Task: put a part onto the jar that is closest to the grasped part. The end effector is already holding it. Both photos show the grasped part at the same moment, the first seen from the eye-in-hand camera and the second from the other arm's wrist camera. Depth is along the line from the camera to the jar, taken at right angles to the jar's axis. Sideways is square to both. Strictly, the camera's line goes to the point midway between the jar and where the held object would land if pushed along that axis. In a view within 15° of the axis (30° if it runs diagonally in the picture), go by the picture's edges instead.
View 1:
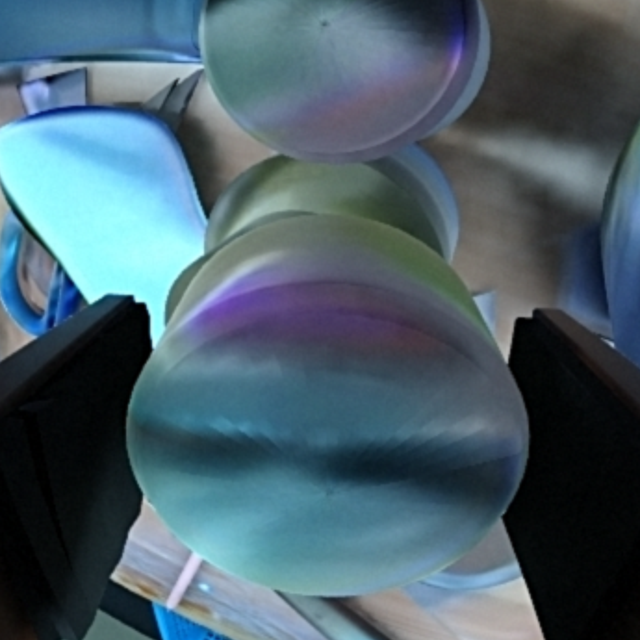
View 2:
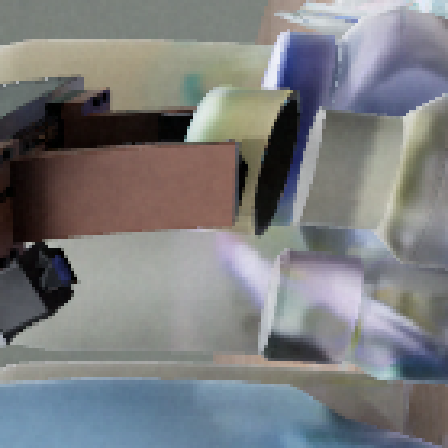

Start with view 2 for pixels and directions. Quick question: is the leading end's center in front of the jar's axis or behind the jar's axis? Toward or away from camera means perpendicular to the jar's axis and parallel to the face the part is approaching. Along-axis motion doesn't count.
Behind
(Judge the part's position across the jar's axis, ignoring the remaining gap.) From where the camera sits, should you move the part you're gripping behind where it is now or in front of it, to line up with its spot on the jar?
In front
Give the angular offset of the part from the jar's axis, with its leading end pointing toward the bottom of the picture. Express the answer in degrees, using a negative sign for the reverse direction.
2
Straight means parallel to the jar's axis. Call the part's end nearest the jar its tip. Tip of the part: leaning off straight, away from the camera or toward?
Toward
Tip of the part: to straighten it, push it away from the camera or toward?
Away
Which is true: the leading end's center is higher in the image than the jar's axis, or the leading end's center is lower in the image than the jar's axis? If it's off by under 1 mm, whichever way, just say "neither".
neither
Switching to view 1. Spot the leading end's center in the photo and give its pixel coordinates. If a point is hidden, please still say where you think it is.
(328, 378)
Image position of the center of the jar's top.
(262, 354)
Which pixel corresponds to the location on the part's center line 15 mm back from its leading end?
(326, 447)
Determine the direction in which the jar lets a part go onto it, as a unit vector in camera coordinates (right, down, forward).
[0.34, -0.42, 0.84]
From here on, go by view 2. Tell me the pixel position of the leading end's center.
(276, 163)
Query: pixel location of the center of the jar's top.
(307, 165)
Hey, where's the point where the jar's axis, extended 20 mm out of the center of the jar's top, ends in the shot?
(234, 160)
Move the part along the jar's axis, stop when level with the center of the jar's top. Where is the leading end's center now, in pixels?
(302, 165)
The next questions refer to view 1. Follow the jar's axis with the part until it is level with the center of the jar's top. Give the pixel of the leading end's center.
(341, 351)
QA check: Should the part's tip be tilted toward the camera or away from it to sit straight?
The tip should be tilted 9° toward the camera.
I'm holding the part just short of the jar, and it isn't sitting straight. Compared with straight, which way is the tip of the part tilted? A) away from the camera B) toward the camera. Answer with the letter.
A
